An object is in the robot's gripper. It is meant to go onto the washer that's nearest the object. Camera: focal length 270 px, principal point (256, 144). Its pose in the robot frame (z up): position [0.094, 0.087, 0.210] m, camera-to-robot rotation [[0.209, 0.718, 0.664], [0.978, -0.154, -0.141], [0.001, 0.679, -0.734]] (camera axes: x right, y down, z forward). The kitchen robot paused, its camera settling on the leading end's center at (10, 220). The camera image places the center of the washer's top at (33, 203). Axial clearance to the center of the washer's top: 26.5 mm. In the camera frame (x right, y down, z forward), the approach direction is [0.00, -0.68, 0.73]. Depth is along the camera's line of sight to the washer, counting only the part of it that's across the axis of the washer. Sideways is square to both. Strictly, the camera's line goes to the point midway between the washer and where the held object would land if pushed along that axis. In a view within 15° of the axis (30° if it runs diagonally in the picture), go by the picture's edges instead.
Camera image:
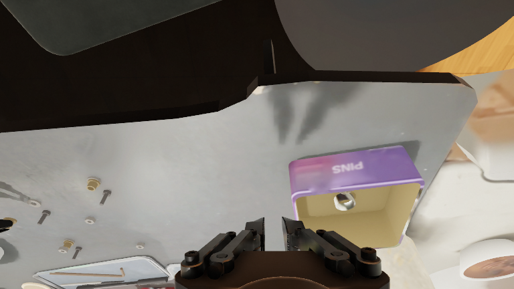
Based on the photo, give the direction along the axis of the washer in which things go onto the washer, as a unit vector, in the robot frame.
[0.00, 0.00, -1.00]
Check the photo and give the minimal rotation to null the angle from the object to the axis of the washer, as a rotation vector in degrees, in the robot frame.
[4, -6, 0]
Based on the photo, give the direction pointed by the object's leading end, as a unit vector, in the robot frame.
[-0.10, -0.07, -0.99]
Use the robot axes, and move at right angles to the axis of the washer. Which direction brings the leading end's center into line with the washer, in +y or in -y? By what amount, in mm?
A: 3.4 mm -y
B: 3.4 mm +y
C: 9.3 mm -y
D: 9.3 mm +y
D
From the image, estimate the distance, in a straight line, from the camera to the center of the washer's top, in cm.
46.6 cm
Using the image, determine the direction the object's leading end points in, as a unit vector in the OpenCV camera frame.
[-0.09, -0.73, 0.67]
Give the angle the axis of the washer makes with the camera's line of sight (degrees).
64°
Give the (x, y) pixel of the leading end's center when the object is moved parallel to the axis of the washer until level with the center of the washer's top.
(23, 202)
